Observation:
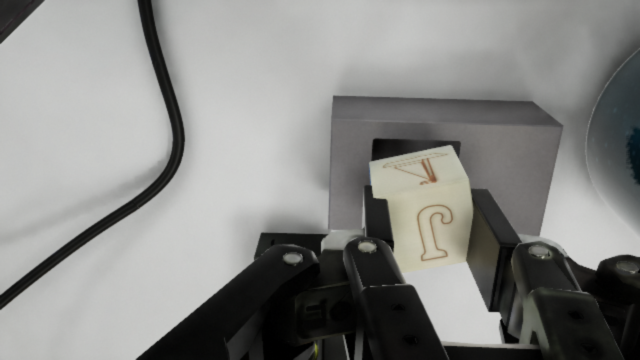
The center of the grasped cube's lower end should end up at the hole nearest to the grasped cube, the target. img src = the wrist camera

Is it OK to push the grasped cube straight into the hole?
No. Twist the grasped cube 15° clockwise, as seen from its back end. Then slide it straight in.
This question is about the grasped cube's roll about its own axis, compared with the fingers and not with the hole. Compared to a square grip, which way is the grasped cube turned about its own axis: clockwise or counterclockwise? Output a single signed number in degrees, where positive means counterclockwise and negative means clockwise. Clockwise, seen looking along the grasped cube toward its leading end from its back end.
+15
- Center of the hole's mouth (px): (412, 179)
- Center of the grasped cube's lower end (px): (416, 189)
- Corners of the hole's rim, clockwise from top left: (372, 138), (461, 141), (450, 218), (367, 215)
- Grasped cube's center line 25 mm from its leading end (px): (425, 222)
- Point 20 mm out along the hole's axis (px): (420, 202)
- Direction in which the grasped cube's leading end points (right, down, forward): [0.05, -0.42, 0.91]
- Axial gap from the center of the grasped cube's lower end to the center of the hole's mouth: 8.2 mm
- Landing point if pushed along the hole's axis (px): (413, 180)
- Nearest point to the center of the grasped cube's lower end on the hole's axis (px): (415, 188)
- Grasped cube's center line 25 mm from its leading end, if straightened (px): (426, 221)
